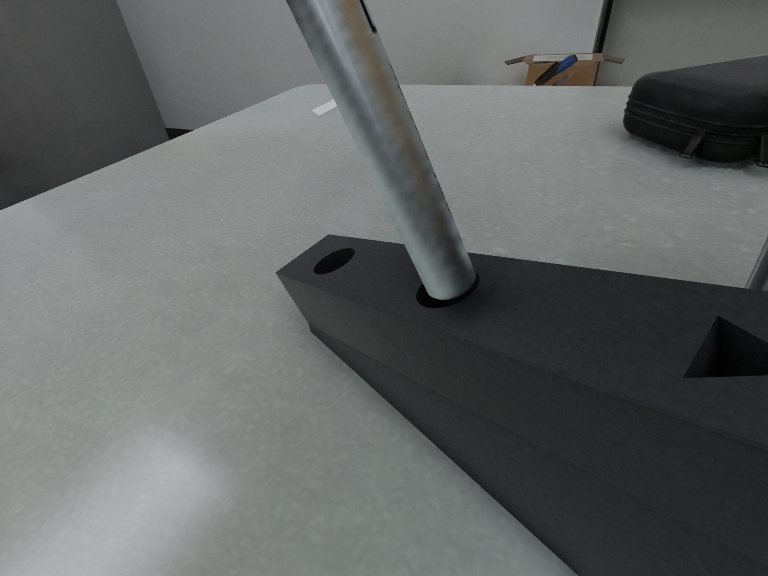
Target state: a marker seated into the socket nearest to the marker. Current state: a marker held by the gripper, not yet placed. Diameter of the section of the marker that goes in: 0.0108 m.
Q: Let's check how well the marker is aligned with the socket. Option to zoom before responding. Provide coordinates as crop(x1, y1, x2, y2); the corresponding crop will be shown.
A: crop(350, 140, 700, 490)
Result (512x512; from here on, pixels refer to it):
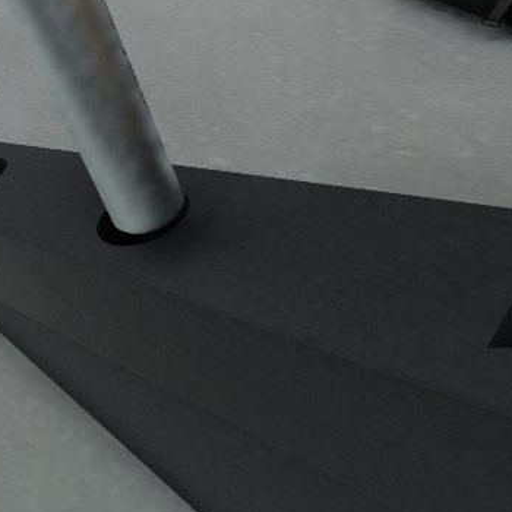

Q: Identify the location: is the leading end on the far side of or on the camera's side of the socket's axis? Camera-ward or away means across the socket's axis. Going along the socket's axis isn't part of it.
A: Camera's side

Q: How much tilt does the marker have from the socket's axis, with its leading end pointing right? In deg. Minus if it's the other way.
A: +2

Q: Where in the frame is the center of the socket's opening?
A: (142, 214)

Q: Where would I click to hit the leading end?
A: (150, 213)

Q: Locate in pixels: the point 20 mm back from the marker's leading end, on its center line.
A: (96, 93)

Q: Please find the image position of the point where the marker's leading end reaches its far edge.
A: (143, 196)

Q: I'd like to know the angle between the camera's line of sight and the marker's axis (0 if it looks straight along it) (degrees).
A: 59°

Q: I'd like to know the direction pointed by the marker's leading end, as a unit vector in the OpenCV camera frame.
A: [0.43, 0.78, 0.46]

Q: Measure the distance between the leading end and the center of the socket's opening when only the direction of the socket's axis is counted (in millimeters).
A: 4.9 mm

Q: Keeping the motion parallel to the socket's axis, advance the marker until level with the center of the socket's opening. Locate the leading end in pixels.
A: (160, 239)

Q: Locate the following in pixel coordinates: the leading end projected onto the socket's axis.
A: (132, 190)

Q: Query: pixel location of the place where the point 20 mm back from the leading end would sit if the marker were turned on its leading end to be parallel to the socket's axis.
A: (102, 91)
